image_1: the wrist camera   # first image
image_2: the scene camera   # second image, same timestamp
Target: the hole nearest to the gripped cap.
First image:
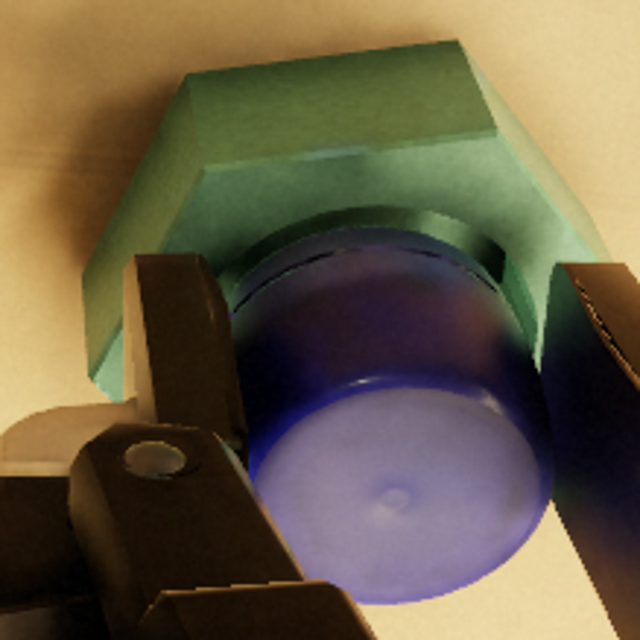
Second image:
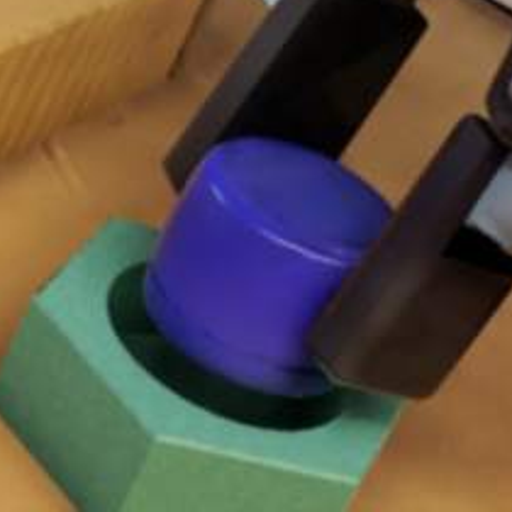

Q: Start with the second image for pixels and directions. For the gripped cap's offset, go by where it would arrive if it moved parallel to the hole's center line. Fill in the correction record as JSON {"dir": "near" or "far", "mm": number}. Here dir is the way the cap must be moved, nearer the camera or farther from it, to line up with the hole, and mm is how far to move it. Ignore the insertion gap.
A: {"dir": "near", "mm": 2.1}

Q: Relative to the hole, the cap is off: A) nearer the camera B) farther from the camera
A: B

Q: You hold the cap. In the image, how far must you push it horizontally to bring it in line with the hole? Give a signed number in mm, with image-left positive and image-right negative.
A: +0.8 mm

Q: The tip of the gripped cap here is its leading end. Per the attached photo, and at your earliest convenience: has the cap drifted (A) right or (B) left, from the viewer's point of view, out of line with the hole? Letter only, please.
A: A

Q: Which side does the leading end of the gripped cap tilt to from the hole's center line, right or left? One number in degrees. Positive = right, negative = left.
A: +1

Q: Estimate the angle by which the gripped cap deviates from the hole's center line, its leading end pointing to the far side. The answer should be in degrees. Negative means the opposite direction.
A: -1
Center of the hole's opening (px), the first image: (361, 349)
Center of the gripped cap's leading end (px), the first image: (358, 344)
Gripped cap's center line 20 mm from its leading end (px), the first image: (391, 485)
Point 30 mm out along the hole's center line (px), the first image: (421, 571)
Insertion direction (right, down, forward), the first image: [-0.01, -0.52, 0.86]
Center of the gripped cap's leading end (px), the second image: (244, 327)
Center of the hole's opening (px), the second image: (230, 342)
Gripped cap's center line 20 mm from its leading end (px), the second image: (305, 206)
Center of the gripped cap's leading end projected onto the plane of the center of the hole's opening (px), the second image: (239, 338)
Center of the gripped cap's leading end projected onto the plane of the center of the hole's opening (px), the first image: (355, 333)
